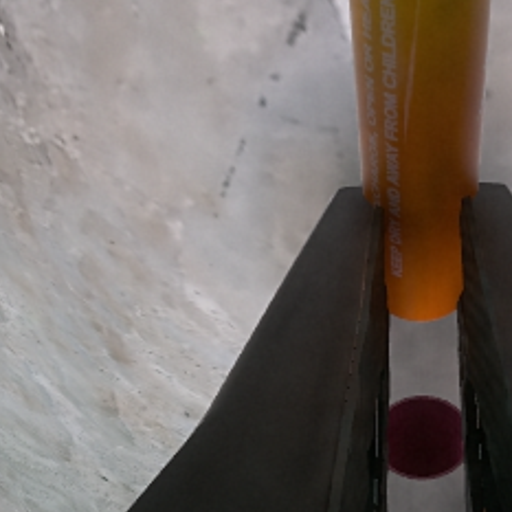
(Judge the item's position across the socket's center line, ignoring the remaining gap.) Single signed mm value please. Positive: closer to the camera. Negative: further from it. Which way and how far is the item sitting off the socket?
-2
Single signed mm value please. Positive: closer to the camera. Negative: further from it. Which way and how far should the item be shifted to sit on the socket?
2
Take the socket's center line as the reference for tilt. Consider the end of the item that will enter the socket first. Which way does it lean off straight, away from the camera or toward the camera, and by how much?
Away from the camera, 4°
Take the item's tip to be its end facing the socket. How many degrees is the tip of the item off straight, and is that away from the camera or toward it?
4°, away from the camera
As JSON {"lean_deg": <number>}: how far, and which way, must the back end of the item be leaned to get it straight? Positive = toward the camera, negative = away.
{"lean_deg": -4}
